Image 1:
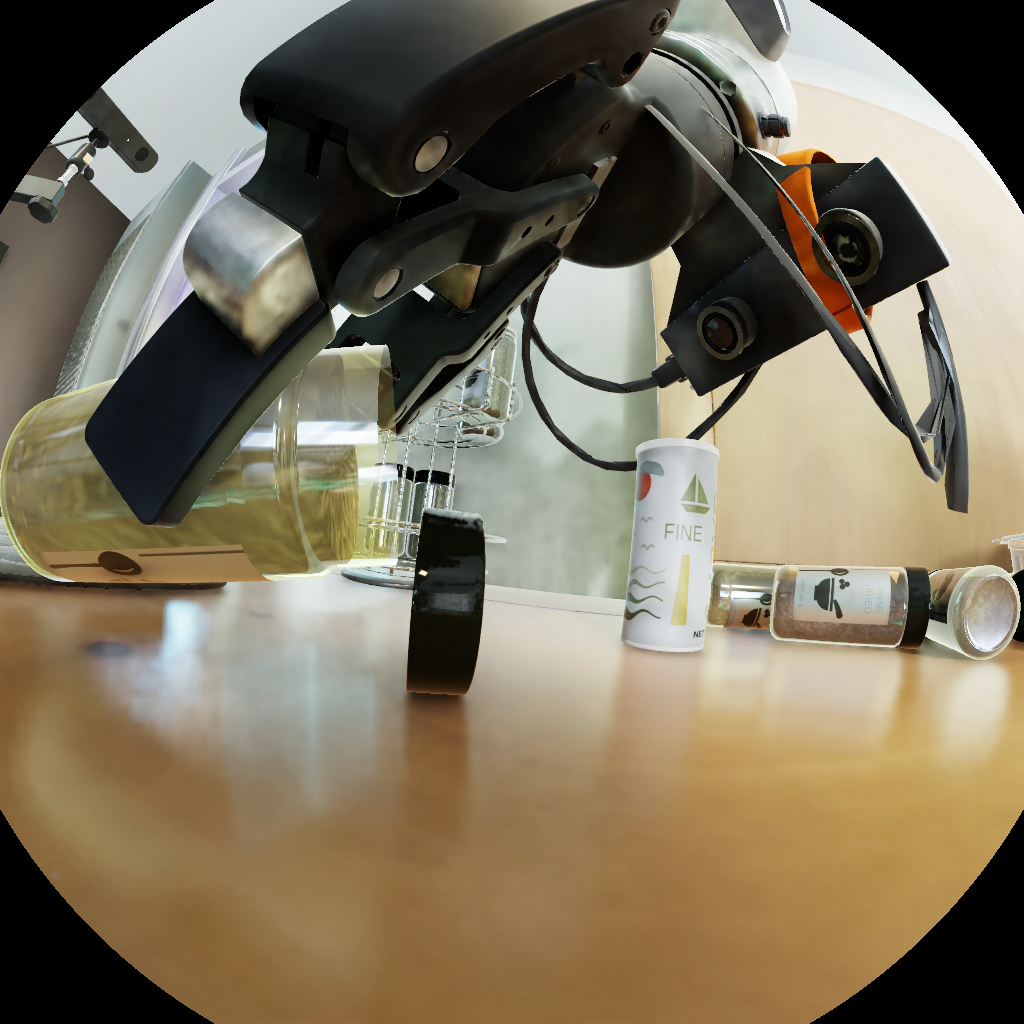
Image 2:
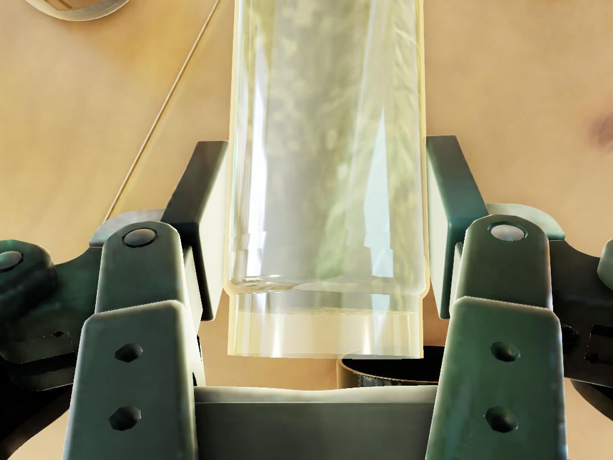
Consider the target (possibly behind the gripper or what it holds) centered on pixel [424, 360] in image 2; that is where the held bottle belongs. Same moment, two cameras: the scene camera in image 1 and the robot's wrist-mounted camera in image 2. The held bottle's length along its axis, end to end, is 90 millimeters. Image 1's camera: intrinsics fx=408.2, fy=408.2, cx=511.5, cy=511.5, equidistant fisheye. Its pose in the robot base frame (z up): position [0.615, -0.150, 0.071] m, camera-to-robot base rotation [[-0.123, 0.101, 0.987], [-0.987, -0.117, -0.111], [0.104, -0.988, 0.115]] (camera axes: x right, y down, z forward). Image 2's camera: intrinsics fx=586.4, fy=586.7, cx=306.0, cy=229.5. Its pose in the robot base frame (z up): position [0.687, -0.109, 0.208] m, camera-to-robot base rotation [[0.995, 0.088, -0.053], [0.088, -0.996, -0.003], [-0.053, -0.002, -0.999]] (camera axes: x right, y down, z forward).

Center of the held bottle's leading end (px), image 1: (390, 455)
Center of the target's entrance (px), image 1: (413, 598)
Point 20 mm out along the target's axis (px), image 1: (331, 588)
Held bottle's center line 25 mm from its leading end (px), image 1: (262, 464)
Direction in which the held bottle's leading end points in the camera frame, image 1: [0.98, -0.06, 0.21]
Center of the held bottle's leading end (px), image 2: (324, 355)
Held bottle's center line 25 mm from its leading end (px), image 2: (326, 236)
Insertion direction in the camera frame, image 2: [0.01, 1.00, -0.01]
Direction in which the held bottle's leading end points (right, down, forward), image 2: [-0.02, 0.98, -0.18]
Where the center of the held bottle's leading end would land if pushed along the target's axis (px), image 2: (325, 390)
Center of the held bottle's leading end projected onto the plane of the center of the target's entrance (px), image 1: (427, 460)
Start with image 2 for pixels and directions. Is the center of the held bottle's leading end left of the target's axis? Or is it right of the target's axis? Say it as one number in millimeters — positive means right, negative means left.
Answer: -22.3
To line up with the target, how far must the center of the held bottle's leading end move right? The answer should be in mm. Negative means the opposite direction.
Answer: 22.3
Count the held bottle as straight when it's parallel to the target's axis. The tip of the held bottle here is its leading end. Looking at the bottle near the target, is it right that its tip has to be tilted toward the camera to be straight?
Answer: No
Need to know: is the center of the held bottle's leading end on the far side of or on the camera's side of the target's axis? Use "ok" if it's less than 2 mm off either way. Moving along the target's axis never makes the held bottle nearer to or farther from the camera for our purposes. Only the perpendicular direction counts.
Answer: Camera's side
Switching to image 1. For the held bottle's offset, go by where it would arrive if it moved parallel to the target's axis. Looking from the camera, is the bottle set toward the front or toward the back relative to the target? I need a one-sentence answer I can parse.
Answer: It is set toward the front.
